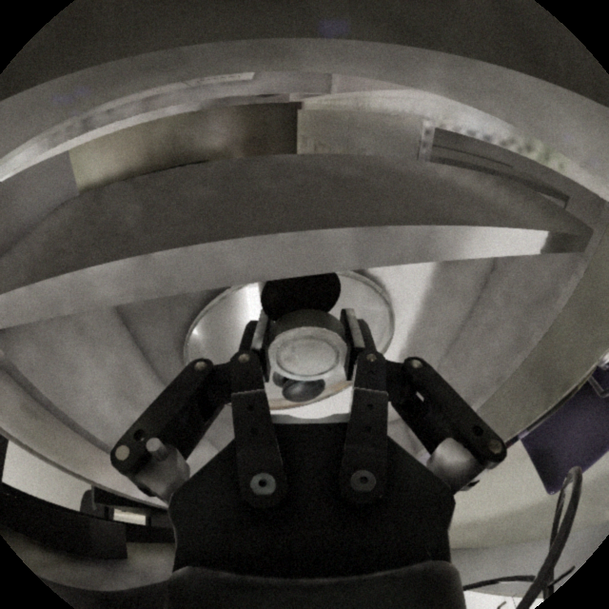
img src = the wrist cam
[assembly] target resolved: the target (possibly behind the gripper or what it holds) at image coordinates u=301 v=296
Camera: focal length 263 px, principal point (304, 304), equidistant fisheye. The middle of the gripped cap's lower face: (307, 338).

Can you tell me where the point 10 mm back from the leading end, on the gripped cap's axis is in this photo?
(307, 353)
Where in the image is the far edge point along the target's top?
(310, 323)
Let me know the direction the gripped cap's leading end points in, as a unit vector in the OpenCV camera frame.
[-0.02, -0.63, 0.78]
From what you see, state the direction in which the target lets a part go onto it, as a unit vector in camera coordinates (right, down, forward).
[-0.24, -0.65, 0.72]
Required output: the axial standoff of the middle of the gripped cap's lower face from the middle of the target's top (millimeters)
8.5 mm
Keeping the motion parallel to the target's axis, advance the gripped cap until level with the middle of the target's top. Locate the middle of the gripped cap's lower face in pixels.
(303, 327)
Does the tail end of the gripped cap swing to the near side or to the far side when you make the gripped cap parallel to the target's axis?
far side
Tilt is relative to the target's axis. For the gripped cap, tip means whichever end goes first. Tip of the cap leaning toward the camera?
No
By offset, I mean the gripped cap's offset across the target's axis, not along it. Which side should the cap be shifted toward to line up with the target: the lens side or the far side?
the lens side
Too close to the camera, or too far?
Too far.
